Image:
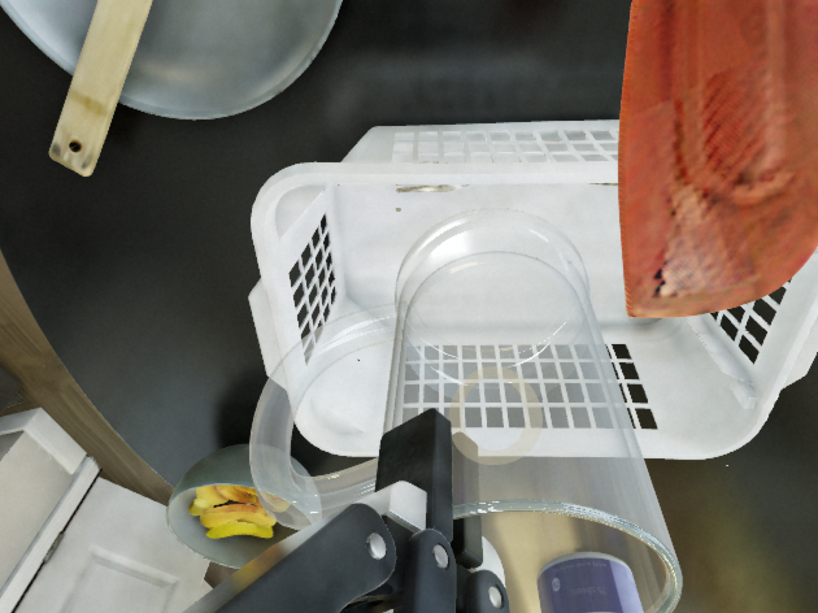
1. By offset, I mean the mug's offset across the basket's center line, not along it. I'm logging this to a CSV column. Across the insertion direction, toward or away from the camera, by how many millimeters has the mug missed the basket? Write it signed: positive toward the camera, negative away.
37.4
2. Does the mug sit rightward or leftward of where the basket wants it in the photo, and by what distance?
Leftward, 17.9 mm
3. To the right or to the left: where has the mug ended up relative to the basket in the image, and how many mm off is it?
To the left, 17.9 mm
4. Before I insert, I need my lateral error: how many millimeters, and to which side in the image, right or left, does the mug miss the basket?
17.9 mm, left
